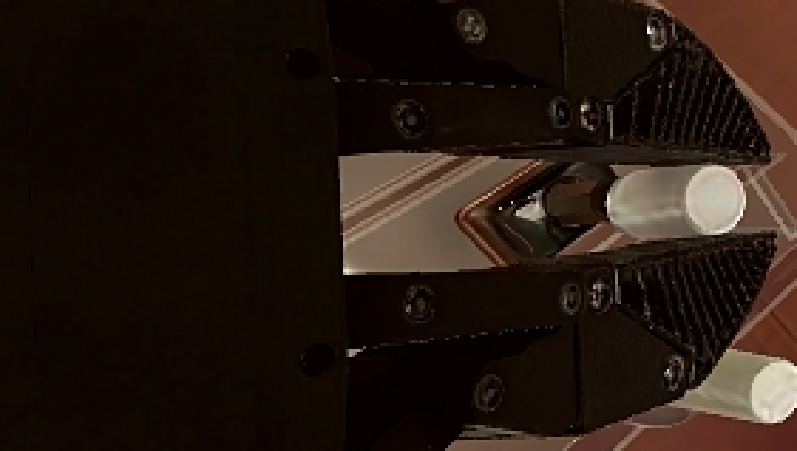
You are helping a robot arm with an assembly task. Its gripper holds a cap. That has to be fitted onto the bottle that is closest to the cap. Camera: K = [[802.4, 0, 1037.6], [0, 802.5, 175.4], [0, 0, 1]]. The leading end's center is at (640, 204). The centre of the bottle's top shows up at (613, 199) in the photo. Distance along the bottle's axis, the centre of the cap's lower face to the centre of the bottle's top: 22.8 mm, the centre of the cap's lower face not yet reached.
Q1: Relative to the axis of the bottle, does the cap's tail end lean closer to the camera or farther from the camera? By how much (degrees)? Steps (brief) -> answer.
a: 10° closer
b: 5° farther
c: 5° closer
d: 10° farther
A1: If it were straight, the cap would be seen about 24° from end-on
It's seen about 29° from end-on
Its tail end leans 29 - 24 = 5° farther from the camera, so its leading end points closer to the camera
Answer: b

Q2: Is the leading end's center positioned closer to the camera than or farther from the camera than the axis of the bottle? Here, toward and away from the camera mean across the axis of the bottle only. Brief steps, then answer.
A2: Leading end at (640, 204), bottle at (613, 199)
Gap along the axis ≈ 22.8 mm
Pushed straight on, it lands at (600, 208)
Its miss has a component of 14.2 px closer to the camera
Scale that way ≈ 4.07 px/mm
Offset = 14.2 / 4.07 = 3.5 mm
Answer: closer

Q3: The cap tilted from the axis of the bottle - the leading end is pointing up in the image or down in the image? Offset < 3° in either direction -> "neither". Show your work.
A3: Leading end at (640, 204)
30 mm back along its center line: (716, 199)
If it were straight, that would be at (704, 199)
The difference has a component of 1.2 px down in the image
At about 4.63 px/mm, that's 1.2 / 4.63 = 0.3 mm
Its tail end leans asin(0.3 / 30) = 1° that way, so its leading end points up in the image
Answer: neither

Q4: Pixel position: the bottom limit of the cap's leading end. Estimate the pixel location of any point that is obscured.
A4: (643, 238)

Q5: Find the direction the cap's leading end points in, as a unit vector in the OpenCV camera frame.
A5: [-0.83, 0.06, 0.56]
